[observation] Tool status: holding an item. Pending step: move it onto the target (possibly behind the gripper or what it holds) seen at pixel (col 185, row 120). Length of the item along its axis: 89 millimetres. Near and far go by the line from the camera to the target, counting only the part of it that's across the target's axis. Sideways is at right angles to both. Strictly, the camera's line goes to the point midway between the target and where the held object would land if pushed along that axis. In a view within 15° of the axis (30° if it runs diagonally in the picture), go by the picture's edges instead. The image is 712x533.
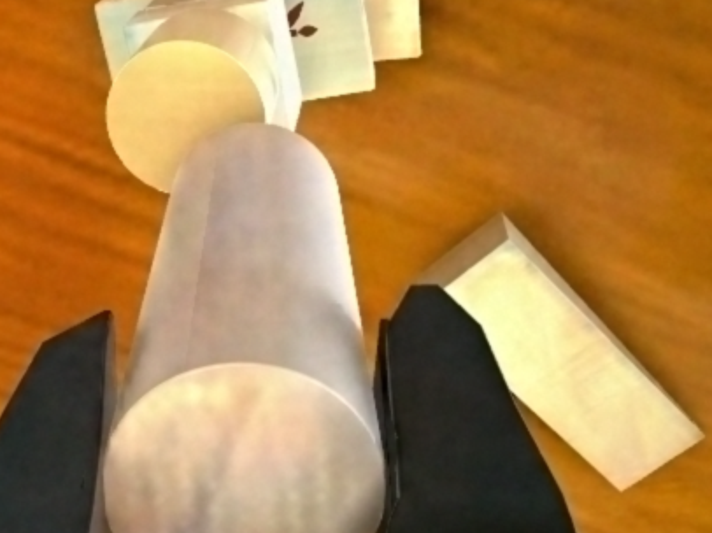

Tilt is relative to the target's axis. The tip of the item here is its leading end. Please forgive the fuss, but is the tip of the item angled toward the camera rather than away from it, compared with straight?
No

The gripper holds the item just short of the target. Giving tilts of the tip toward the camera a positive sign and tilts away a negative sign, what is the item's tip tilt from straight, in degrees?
-3°

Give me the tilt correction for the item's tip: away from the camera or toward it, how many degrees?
Toward the camera, 3°

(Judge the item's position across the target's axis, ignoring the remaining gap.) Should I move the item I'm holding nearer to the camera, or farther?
I should move it nearer.

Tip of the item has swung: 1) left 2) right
1

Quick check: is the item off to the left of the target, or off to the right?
It's off to the right.

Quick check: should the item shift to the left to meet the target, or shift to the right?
It should shift to the left.

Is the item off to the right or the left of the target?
It's off to the right.
